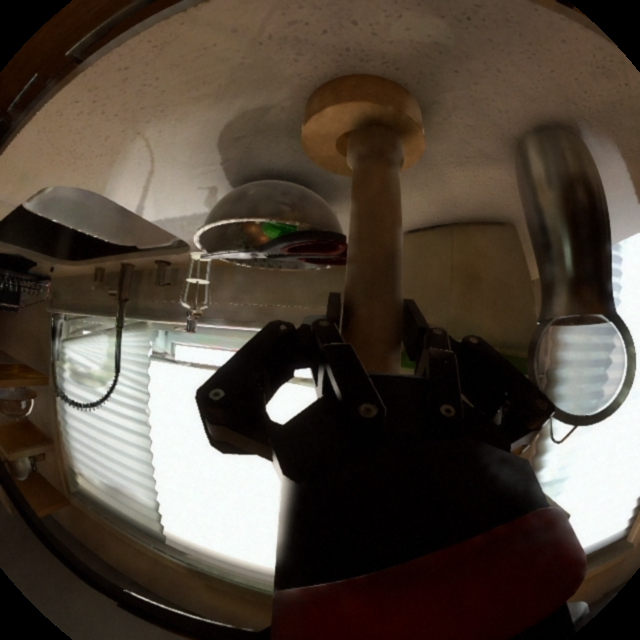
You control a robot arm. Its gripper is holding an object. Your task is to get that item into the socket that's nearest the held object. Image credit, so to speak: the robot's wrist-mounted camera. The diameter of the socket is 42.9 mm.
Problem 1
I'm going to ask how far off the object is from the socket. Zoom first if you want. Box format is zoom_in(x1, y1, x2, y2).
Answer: zoom_in(250, 110, 550, 410)
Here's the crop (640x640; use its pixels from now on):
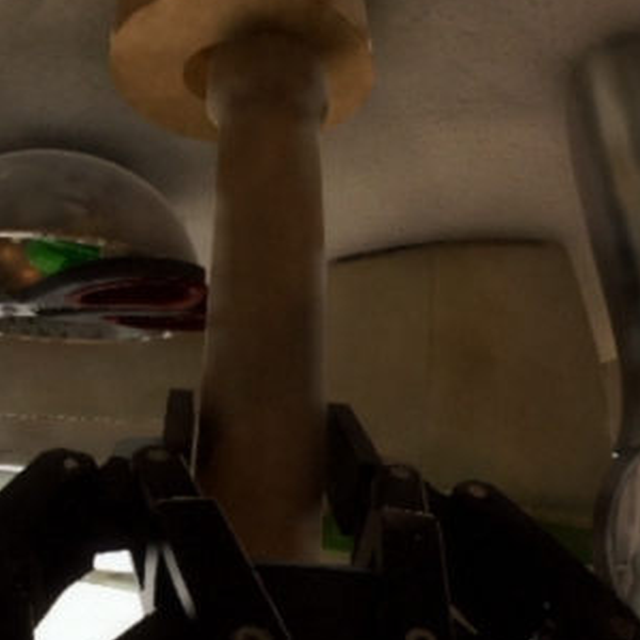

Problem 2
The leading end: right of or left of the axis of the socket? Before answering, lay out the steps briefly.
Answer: Leading end at (266, 69), socket at (241, 77)
Gap along the axis ≈ 5.7 mm
Pushed straight in, it lands at (266, 57)
Its miss has a component of 25.6 px right
Scale that way ≈ 2.8 px/mm
Offset = 25.6 / 2.8 = 9.1 mm
Answer: right

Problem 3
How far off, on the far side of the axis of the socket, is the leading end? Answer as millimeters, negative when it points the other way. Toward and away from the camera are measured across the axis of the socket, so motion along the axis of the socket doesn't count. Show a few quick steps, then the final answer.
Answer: Leading end at (266, 69), socket at (241, 77)
Gap along the axis ≈ 5.7 mm
Pushed straight in, it lands at (266, 57)
Its miss has a component of 20.0 px closer to the camera
Scale that way ≈ 1.73 px/mm
Offset = 20.0 / 1.73 = 11.6 mm
Answer: -11.6

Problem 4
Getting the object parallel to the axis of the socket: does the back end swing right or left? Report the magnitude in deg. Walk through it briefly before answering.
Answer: Leading end at (266, 69)
50 mm back along its center line: (268, 188)
If it were straight, that would be at (268, 188)
The difference has a component of 0.1 px left
At about 3.22 px/mm, that's 0.1 / 3.22 = 0.0 mm
Its back end leans asin(0.0 / 50) = 0° that way
Answer: 0°
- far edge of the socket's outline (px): (242, 110)
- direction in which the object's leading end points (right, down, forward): [0.07, -1.00, 0.07]
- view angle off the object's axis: 49°
